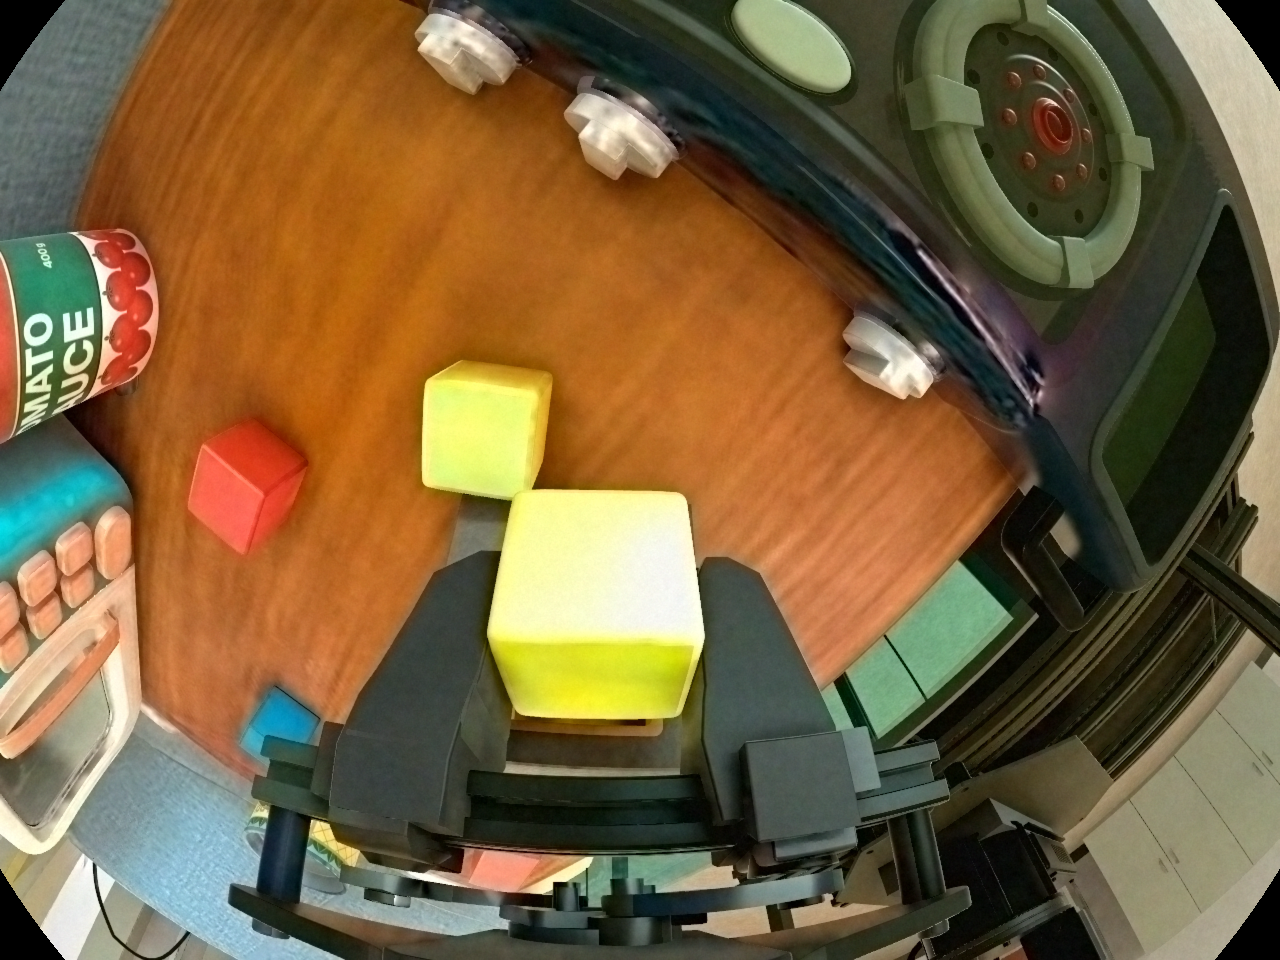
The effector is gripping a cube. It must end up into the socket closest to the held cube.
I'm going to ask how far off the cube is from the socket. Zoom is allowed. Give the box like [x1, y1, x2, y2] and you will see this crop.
[430, 500, 780, 850]
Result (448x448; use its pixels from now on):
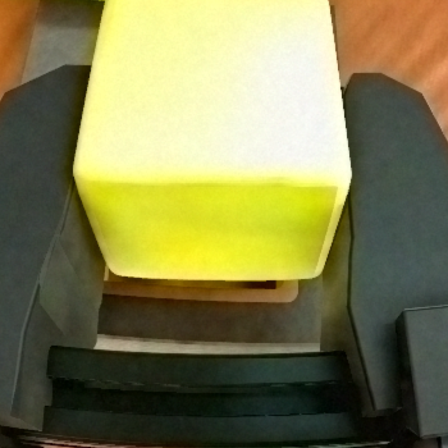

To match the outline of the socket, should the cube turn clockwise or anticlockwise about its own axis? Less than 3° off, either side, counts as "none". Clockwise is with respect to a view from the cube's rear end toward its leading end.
none

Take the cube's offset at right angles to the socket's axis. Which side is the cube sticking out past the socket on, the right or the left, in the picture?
right

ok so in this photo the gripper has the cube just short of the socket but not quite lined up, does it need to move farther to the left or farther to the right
farther to the left

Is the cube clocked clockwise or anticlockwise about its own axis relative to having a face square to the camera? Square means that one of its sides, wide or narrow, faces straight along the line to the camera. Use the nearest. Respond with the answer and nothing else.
clockwise

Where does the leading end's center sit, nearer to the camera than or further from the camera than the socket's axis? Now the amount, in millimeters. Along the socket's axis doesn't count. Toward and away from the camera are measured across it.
nearer, 6 mm

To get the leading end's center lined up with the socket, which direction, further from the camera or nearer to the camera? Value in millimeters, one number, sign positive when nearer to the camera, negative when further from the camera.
-6

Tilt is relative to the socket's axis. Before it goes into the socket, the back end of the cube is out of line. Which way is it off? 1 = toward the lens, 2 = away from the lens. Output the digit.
2

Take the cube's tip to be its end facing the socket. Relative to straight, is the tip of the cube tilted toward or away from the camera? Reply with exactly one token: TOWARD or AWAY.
TOWARD
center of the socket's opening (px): (190, 199)
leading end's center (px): (216, 193)
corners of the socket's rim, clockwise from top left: (109, 115), (282, 122), (284, 289), (89, 279)
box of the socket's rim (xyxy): [89, 115, 284, 289]
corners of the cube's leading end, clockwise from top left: (129, 113), (308, 115), (321, 282), (110, 279)
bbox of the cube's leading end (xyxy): [110, 113, 321, 282]
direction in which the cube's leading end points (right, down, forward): [-0.04, 0.75, 0.67]
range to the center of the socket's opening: 11.9 cm
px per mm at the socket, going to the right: 5.6
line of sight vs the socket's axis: 21°
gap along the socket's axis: 18 mm
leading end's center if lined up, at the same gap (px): (186, 157)
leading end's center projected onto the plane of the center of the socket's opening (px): (217, 230)
